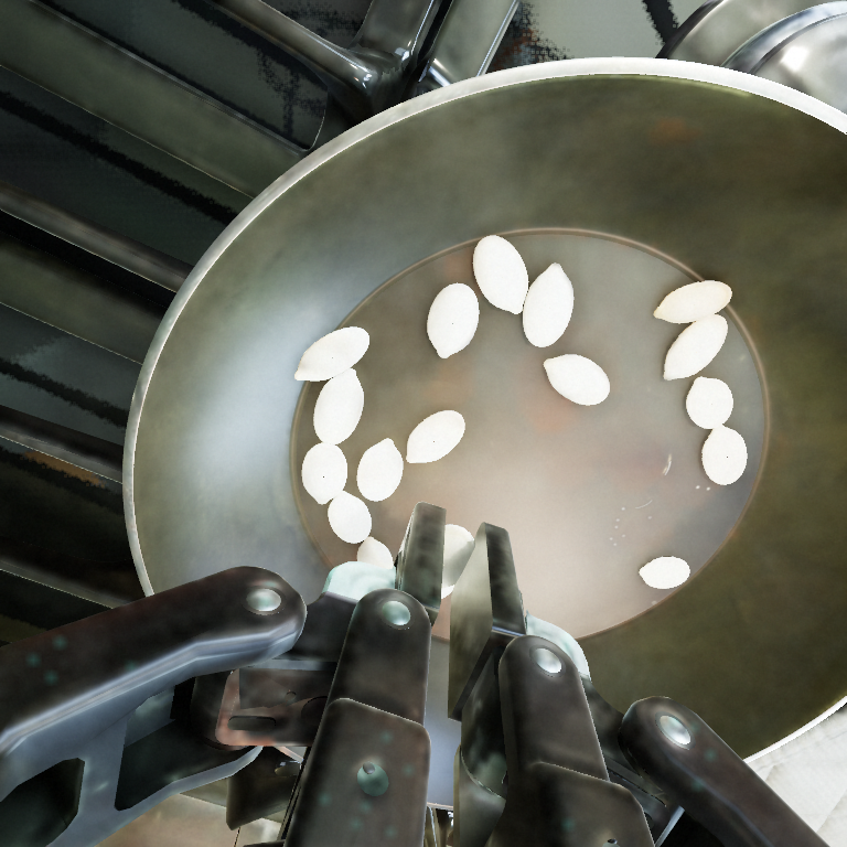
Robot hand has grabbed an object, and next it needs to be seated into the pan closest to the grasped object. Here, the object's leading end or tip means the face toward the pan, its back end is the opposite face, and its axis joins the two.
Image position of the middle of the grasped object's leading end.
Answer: [446, 552]
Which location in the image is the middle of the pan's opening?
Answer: [558, 554]
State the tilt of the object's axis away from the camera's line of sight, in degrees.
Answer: 47.0 degrees
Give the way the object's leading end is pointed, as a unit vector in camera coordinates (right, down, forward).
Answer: [0.15, -0.55, 0.82]
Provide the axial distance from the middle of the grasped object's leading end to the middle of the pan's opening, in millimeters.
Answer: 2.8 mm
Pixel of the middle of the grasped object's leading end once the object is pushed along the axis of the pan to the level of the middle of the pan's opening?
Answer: [445, 545]
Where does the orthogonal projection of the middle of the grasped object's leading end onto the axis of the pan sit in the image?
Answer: [560, 561]
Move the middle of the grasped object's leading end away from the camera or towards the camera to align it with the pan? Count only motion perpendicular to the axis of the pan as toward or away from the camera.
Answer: Away
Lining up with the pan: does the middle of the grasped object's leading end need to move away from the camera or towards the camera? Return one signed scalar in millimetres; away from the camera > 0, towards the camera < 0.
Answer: 9.2
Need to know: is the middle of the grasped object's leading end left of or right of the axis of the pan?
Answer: Left
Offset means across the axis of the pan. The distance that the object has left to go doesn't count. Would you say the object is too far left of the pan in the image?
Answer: Yes
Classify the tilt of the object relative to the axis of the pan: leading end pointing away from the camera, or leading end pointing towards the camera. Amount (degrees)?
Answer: Towards, 5.9 degrees
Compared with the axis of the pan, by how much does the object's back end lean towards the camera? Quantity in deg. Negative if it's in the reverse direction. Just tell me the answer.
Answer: -5.9
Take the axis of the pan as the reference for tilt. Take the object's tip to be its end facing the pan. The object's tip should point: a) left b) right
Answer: a
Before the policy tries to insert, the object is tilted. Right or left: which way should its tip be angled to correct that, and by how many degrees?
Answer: Left, 11.1 degrees
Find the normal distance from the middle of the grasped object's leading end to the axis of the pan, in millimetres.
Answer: 27.1 mm
